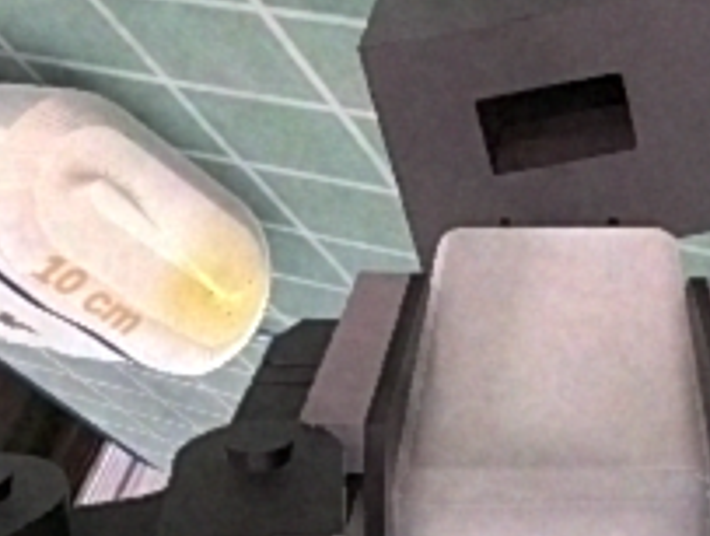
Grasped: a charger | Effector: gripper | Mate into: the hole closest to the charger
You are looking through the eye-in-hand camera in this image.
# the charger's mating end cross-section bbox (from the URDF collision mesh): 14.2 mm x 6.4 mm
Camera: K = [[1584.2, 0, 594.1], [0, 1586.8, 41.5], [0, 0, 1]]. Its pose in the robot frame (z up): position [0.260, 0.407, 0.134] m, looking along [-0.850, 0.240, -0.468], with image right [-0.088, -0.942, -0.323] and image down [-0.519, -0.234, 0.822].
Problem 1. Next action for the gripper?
Swing the charger's tail end 5° farther from the camera, pivoting on its leading end. Turn it 13° counterclockwise, as seen from its tail end. Shift the charger 10.1 mm closer to the camera. Then slide it straight in.
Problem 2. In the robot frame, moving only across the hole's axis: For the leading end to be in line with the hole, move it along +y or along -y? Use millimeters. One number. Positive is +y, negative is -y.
1.8
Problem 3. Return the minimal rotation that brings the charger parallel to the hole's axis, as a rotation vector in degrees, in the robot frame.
[-1, -5, -1]
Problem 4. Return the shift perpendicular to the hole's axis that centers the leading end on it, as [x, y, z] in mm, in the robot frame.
[8.1, 1.8, -5.8]
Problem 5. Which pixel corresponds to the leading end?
(558, 241)
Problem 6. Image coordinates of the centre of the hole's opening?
(556, 124)
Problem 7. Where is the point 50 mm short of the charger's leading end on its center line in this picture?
(555, 477)
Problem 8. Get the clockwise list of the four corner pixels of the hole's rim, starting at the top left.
(473, 100), (621, 71), (639, 149), (493, 176)
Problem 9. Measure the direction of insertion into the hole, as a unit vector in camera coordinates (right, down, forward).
[0.01, -0.37, 0.93]
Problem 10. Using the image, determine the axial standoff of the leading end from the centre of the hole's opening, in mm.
10.8 mm
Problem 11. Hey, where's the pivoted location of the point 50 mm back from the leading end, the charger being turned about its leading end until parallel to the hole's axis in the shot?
(543, 518)
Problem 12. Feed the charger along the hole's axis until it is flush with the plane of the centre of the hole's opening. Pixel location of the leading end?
(561, 198)
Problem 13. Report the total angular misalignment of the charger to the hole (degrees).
5°
